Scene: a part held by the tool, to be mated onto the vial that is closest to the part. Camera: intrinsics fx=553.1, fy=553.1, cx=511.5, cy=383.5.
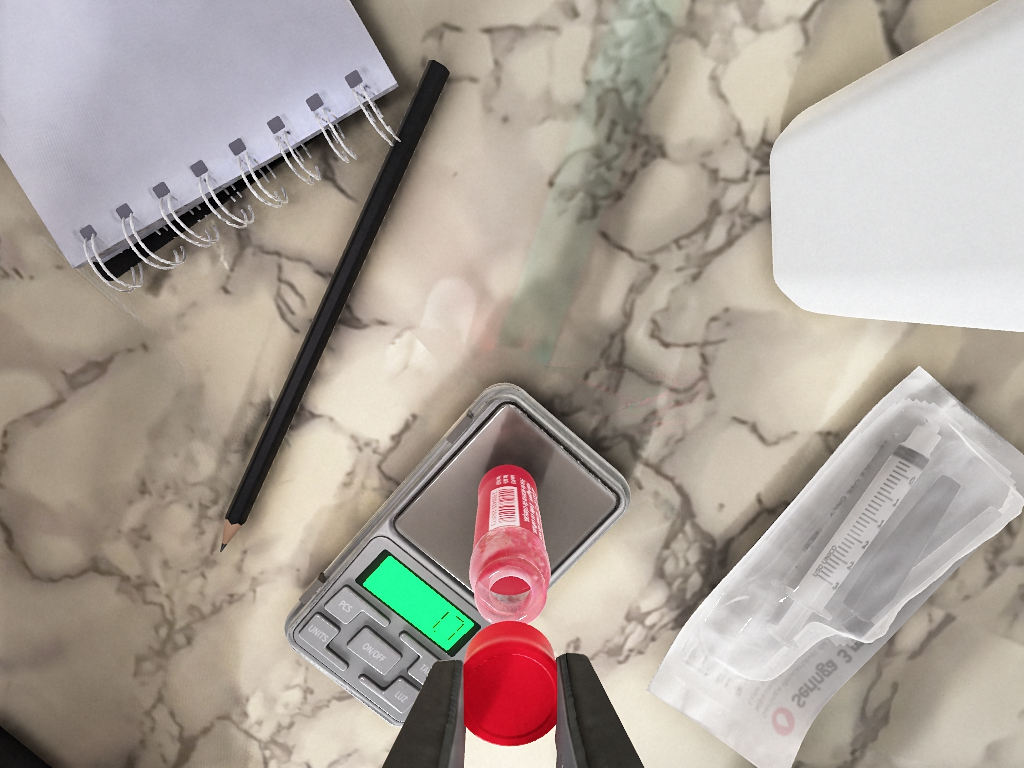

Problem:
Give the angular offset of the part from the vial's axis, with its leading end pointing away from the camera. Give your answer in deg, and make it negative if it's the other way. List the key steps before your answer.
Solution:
Leading end at (509, 662)
10 mm back along its center line: (510, 701)
If it were straight, that would be at (510, 704)
The difference has a component of 3.3 px towards the camera
At about 5.49 px/mm, that's 3.3 / 5.49 = 0.6 mm
Its back end leans asin(0.6 / 10) = 3° that way, so its leading end points away from the camera
So: 3

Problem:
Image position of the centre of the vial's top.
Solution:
(510, 597)

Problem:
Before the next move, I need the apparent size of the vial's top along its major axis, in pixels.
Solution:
73 px

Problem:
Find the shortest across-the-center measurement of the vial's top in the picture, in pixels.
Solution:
66 px

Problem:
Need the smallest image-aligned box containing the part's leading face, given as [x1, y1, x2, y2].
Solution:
[464, 619, 554, 703]

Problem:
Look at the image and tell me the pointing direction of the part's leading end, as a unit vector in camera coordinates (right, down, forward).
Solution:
[-0.01, -0.12, 0.99]

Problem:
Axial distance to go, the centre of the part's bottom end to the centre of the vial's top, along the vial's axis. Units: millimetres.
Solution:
20.7 mm

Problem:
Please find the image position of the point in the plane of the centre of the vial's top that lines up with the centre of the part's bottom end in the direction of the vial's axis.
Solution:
(508, 596)
